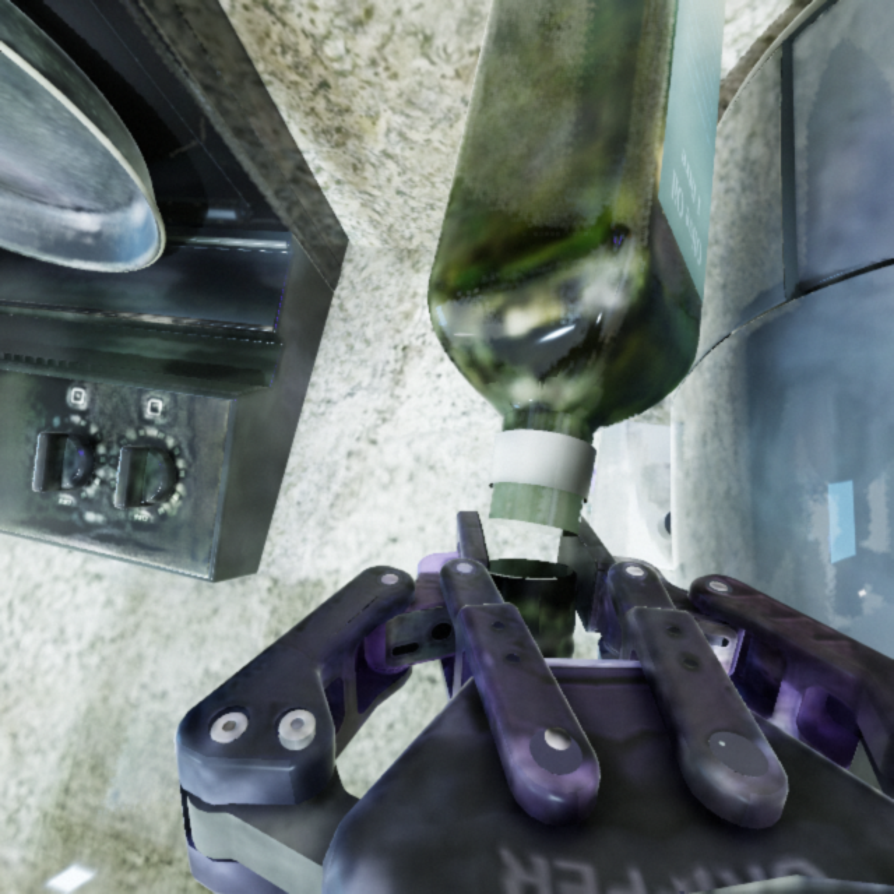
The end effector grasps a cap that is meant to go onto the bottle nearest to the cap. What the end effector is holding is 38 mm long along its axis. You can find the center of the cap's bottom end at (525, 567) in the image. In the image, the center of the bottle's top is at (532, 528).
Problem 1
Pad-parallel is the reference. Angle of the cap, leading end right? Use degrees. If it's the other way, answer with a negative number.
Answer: 0
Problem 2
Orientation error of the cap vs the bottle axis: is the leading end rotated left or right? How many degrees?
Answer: left, 7°
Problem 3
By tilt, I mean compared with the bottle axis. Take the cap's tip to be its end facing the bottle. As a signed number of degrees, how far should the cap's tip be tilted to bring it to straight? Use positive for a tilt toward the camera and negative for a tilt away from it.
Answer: -13°
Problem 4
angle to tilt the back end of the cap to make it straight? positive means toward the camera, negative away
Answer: +13°
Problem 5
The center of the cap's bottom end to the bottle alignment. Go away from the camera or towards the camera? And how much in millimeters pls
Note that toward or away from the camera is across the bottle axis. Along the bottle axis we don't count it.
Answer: Unclear from this view: probably between 14 mm towards and 4 mm away. A closer look or another angle would help.
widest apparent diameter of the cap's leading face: 101 px
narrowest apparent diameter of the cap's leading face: 20 px
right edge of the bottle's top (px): (578, 536)
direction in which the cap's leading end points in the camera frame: [0.04, -1.00, 0.03]
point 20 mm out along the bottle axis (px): (522, 595)
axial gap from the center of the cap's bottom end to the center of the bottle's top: 12 mm
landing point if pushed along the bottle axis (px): (531, 529)
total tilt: 15°
